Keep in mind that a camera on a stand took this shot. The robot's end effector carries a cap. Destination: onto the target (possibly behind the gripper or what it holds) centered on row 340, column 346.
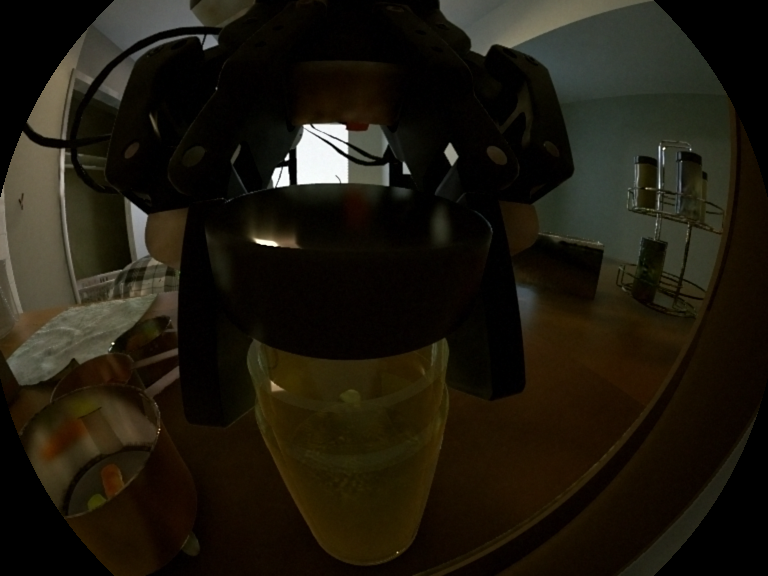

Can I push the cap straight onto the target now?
No. Swing the cap's upper end 3.0 deg to the left and 11.0 deg further from the camera, pivoting on its bottom. Then slide it straight on.
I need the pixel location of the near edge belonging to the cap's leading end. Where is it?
(351, 362)
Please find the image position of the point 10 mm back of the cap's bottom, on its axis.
(349, 213)
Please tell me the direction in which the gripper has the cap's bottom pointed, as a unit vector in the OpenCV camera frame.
[-0.08, 0.87, 0.49]
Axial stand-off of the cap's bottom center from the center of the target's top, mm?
14.0 mm
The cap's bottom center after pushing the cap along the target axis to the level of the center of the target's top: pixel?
(350, 340)
